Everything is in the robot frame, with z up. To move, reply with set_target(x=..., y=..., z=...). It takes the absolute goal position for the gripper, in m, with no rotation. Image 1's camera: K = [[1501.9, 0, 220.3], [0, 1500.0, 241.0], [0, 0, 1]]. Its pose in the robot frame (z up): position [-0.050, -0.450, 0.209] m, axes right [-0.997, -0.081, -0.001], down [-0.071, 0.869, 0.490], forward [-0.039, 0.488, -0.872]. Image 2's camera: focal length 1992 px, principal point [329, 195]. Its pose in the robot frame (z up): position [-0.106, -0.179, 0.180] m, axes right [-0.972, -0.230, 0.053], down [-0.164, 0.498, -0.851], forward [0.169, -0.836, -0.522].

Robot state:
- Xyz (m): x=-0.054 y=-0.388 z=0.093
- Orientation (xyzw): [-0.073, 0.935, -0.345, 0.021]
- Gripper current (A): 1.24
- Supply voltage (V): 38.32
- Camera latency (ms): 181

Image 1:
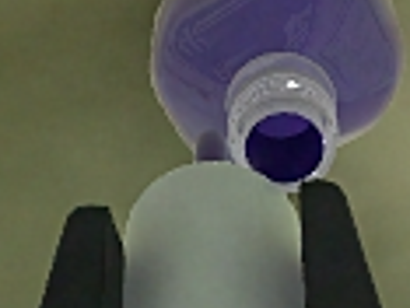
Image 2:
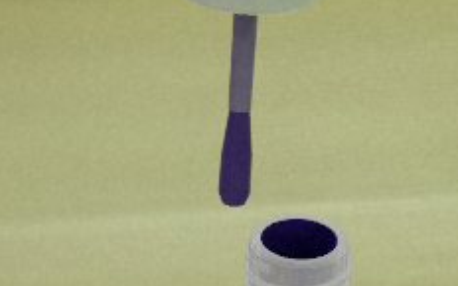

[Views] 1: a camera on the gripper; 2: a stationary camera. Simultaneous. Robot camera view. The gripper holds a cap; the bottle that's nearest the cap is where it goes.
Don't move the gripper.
set_target(x=-0.054, y=-0.388, z=0.093)
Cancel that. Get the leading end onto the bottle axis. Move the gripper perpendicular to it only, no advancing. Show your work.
Now at x=-0.054 y=-0.388 z=0.093
Move by x=-0.009 y=0.001 z=0.000
x: -0.054 - 0.009 = -0.063
y: -0.388 + 0.001 = -0.387
z: 0.093 + 0.000 = 0.093
So: set_target(x=-0.063, y=-0.387, z=0.093)
